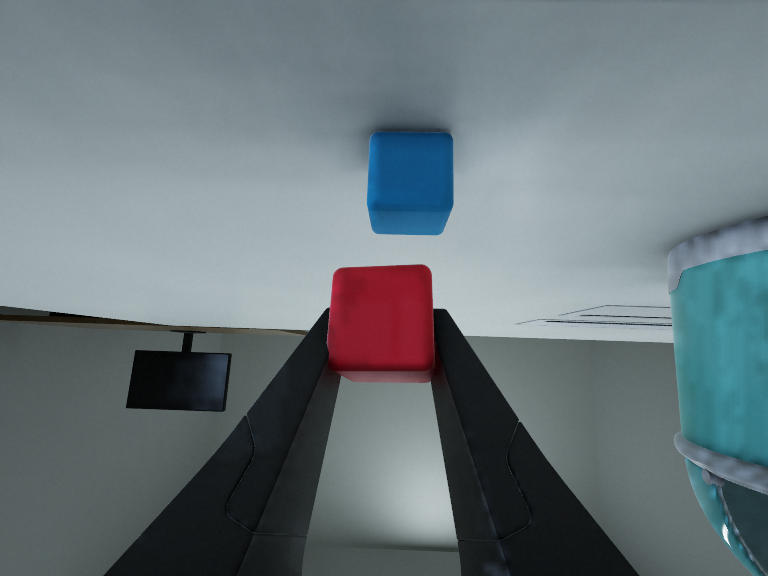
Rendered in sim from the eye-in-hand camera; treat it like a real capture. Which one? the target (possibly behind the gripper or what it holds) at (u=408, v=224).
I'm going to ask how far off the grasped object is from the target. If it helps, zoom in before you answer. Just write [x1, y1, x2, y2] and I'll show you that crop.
[190, 50, 550, 410]
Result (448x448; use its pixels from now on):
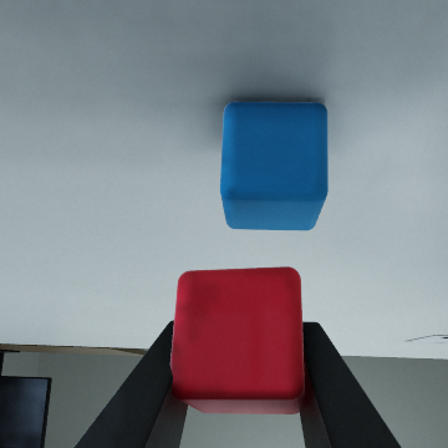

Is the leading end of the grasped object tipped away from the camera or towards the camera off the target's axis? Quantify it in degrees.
12 degrees away

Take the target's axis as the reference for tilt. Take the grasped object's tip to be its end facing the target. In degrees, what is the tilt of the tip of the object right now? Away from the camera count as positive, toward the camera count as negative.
+12°

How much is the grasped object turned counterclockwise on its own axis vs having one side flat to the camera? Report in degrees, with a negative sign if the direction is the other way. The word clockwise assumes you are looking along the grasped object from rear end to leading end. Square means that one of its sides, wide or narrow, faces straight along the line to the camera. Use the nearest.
+8

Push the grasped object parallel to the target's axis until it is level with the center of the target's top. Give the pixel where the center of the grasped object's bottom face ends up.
(248, 194)

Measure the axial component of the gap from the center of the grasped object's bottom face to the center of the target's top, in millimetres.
23

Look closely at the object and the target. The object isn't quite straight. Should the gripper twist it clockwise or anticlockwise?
clockwise

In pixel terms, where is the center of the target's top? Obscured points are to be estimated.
(271, 216)

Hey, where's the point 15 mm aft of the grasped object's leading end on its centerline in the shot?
(244, 354)

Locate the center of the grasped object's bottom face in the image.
(245, 289)

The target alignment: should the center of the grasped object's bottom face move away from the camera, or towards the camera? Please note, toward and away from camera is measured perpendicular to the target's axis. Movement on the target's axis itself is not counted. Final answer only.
away

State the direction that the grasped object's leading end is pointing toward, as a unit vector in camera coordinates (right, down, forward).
[0.03, -0.93, 0.38]

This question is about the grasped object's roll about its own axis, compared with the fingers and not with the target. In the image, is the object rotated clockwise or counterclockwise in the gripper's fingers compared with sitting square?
counterclockwise

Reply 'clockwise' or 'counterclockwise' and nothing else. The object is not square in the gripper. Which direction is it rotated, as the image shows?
counterclockwise

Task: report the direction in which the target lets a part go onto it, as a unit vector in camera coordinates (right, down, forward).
[0.03, -0.98, 0.18]
